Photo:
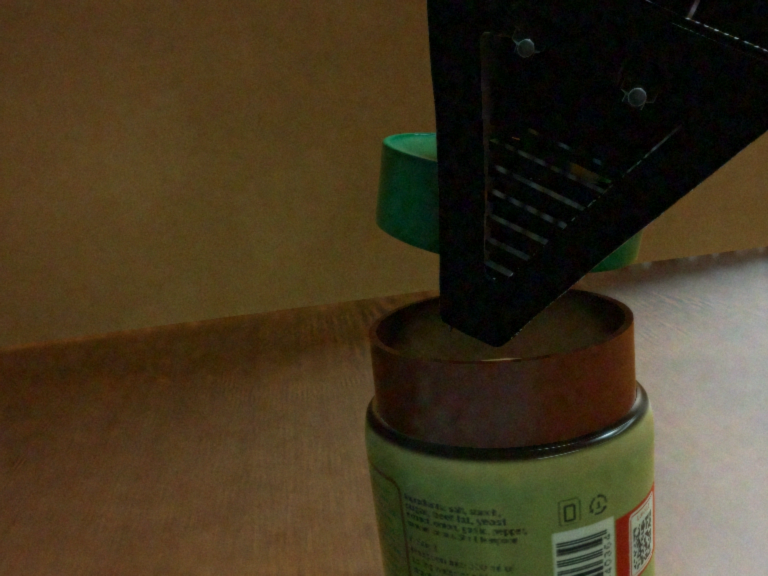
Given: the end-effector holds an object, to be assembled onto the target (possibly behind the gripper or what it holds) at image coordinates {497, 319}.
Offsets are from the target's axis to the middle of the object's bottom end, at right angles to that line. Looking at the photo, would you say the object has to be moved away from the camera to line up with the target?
No

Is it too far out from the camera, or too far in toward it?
Too far out from the camera, 28.0 mm.

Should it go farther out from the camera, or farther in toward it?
Farther in toward the camera, 28.0 mm.

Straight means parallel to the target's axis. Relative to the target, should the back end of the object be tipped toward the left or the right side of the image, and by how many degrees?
Toward the left side, 12.6 degrees

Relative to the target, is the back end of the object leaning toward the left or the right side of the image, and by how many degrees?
Toward the right side, 12.6 degrees

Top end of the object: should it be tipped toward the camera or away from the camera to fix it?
away

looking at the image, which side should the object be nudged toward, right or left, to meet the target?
left

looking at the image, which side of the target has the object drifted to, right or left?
right
